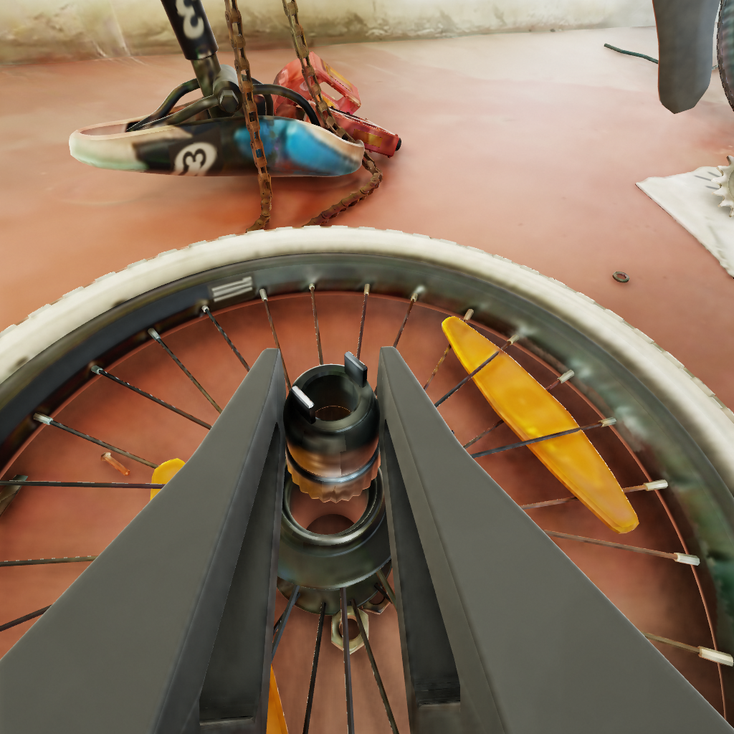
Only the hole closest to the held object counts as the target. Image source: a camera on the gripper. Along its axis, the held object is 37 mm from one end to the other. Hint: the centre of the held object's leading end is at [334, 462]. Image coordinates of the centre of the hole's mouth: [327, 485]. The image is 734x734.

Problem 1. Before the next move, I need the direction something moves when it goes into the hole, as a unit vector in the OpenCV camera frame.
[-0.04, 0.63, 0.77]
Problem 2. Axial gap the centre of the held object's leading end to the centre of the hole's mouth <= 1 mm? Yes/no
no
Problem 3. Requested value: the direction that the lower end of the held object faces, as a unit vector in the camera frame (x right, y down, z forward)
[-0.03, 0.63, 0.78]
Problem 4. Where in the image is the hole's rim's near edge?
[330, 537]
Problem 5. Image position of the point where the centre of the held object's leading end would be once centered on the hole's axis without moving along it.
[323, 434]
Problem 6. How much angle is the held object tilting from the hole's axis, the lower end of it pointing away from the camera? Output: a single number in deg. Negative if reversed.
0
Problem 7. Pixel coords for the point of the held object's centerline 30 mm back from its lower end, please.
[330, 397]
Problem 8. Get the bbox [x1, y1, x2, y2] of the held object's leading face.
[290, 425, 377, 505]
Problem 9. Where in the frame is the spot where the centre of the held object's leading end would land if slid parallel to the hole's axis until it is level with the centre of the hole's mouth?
[336, 509]
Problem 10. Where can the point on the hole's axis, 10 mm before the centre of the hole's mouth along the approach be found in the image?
[326, 472]
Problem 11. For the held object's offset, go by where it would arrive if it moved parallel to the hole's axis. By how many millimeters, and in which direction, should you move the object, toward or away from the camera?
8.6 mm away from the camera
